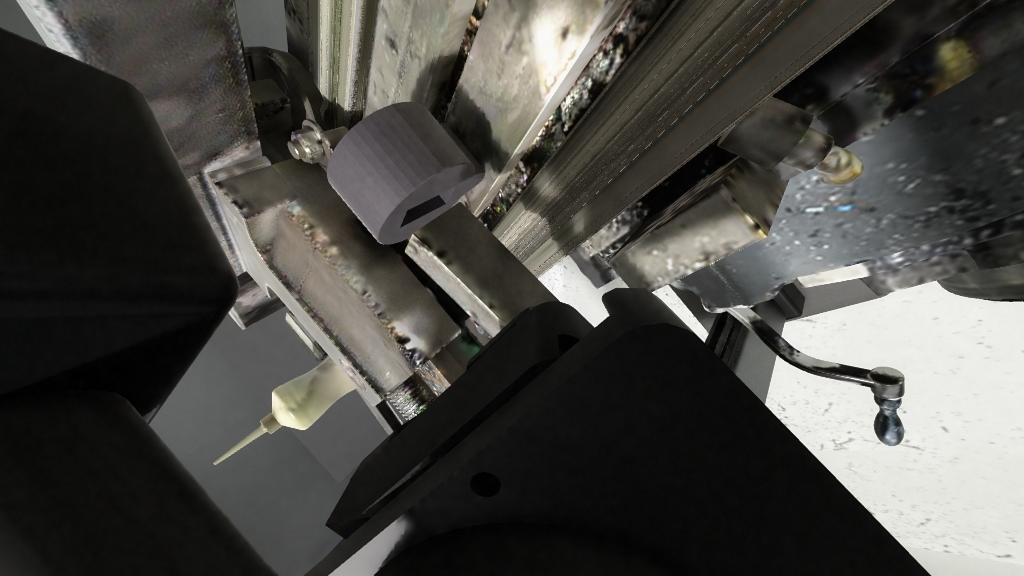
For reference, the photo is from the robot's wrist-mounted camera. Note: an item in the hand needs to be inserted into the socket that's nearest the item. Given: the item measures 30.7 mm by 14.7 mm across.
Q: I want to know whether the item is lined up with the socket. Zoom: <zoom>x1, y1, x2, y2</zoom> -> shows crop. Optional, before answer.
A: <zoom>280, 120, 560, 400</zoom>
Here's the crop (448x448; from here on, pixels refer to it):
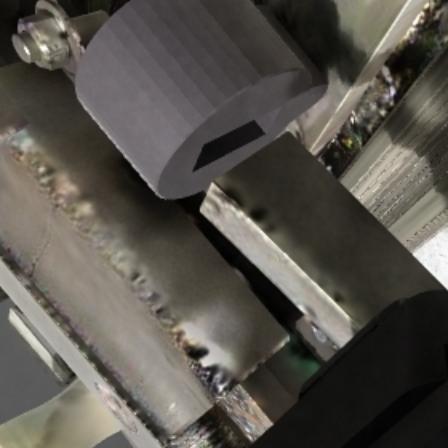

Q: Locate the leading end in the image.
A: (244, 169)

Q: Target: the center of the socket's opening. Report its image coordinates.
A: (238, 138)

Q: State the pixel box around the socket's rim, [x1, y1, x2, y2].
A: [191, 105, 282, 172]

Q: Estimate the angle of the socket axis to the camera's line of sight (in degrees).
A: 73

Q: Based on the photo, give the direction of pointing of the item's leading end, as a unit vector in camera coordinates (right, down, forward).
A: [-0.71, -0.70, -0.04]

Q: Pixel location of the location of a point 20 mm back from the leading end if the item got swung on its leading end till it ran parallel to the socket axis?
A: (291, 225)

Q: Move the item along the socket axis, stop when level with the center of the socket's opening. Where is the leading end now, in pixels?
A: (209, 125)

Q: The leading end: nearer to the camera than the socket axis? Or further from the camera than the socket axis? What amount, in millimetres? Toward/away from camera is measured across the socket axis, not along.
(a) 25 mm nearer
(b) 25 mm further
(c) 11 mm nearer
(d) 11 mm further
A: a

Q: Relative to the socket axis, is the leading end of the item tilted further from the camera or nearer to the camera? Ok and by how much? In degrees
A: 1° nearer

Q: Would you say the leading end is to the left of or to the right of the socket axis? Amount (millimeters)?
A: 4 mm left

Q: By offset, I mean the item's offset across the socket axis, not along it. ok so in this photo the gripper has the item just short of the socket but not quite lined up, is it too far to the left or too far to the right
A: too far to the left

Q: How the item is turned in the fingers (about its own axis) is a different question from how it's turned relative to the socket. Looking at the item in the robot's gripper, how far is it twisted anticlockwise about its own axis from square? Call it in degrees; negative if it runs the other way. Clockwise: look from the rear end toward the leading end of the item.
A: 36

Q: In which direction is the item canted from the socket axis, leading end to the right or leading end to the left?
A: Left

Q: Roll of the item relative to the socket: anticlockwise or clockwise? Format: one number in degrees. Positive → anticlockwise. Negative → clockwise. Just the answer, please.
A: -2
